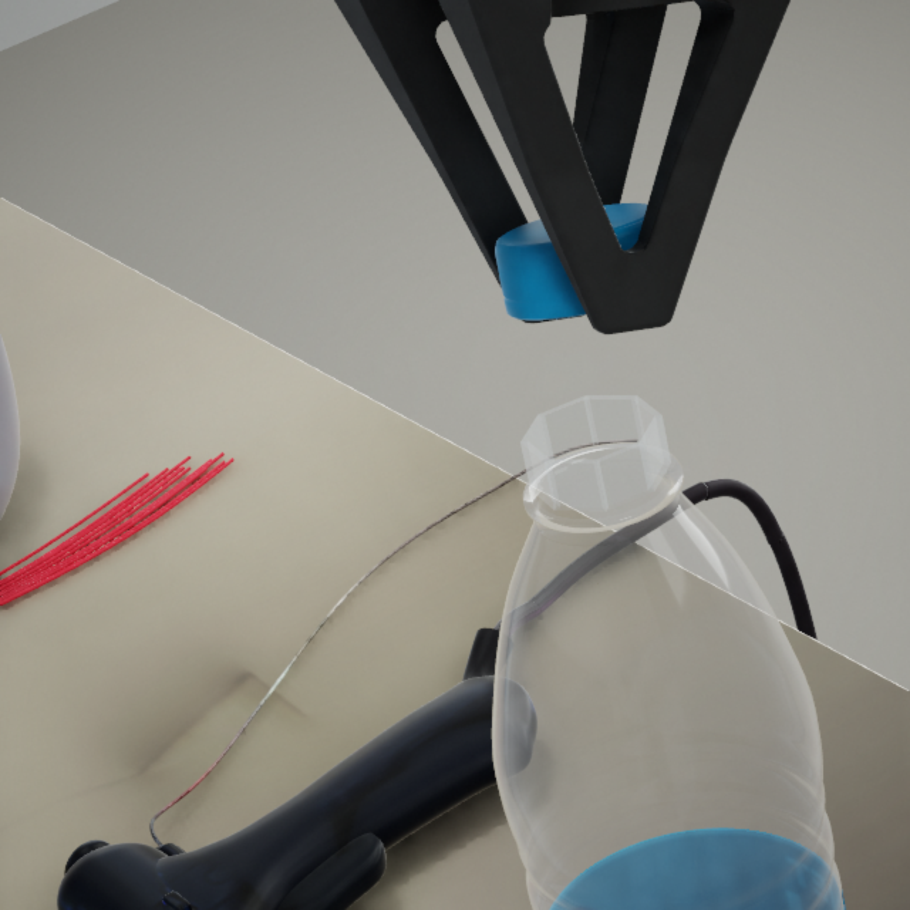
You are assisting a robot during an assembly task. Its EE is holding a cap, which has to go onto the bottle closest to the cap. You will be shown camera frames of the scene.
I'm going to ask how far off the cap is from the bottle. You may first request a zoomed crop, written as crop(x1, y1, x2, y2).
crop(440, 220, 760, 540)
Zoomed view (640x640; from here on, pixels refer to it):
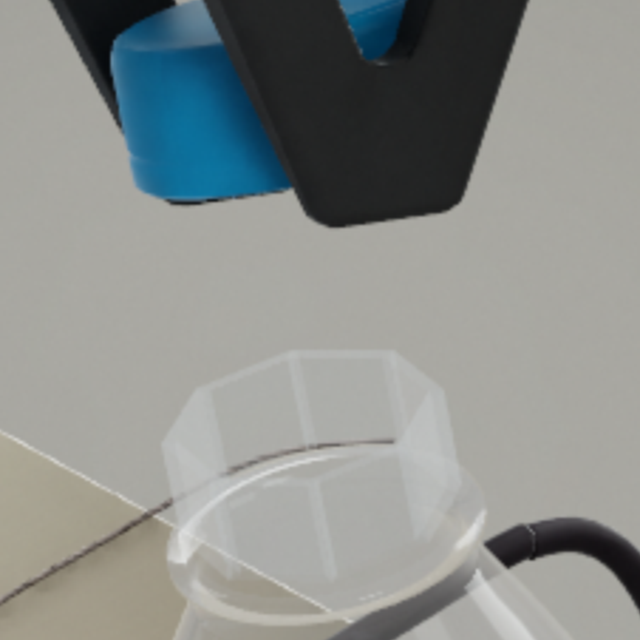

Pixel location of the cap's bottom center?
(304, 152)

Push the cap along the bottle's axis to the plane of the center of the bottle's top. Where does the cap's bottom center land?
(346, 367)

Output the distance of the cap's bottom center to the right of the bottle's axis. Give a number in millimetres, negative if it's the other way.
5

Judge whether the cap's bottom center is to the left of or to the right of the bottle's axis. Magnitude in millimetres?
right, 5 mm

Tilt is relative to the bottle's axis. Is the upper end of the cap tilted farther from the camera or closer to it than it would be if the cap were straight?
farther

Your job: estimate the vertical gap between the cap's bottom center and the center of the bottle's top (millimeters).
23 mm

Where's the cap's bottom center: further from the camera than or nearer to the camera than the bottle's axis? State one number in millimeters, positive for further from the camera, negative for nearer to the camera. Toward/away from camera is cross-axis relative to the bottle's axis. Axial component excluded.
8

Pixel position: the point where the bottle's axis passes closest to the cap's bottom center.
(257, 200)

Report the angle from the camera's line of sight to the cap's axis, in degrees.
79°

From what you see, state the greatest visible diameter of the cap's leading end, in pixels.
344 px

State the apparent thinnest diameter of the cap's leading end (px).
66 px

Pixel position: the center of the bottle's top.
(301, 416)

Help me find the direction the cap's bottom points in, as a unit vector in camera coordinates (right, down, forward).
[0.21, 0.95, 0.22]
